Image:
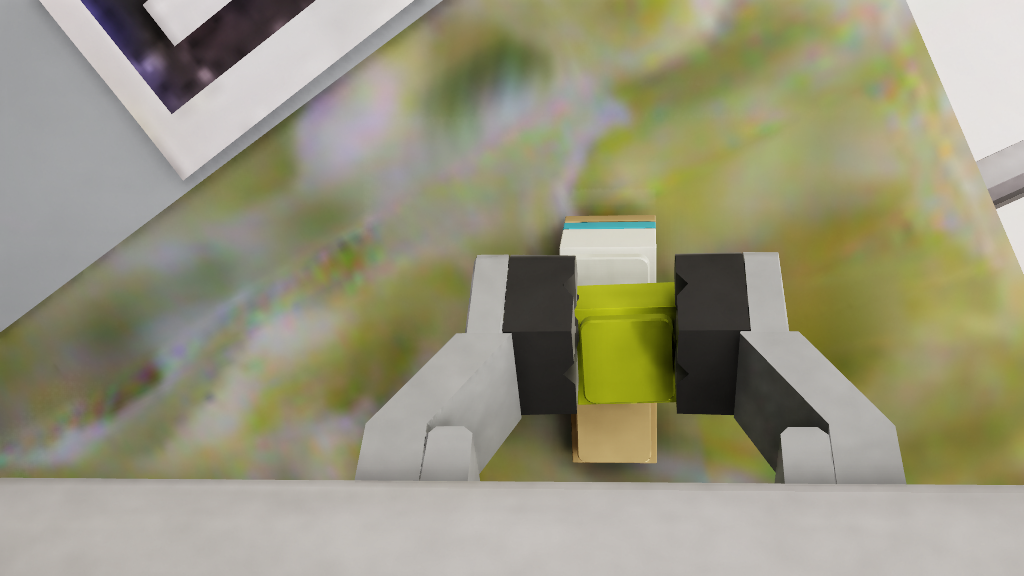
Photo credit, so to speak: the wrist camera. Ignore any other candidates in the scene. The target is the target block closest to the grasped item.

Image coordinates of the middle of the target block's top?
[608, 319]

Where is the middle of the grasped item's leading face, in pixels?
[628, 330]

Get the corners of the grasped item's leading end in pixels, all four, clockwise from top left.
[574, 285], [677, 281], [680, 374], [580, 377]

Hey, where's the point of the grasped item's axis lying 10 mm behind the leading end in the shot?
[627, 357]

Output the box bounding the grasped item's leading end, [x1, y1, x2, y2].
[574, 281, 680, 377]

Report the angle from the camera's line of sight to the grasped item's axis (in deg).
24

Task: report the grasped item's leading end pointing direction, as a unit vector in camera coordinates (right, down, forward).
[0.09, -0.38, 0.92]

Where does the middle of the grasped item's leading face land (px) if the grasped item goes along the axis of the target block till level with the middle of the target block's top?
[629, 303]

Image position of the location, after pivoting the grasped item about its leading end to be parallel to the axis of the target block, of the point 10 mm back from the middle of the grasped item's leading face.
[626, 357]

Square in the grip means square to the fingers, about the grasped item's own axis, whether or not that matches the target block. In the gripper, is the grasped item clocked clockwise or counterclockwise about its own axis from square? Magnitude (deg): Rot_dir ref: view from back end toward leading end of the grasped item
2° counterclockwise

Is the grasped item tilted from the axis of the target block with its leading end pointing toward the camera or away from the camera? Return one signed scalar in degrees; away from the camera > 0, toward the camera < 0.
-1

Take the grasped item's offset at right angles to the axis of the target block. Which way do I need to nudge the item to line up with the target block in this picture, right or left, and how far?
Left, 3 mm

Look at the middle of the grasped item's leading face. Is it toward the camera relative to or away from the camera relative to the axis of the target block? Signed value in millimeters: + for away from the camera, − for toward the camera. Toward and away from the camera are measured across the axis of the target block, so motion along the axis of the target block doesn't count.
-3

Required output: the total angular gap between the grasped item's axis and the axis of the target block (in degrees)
1
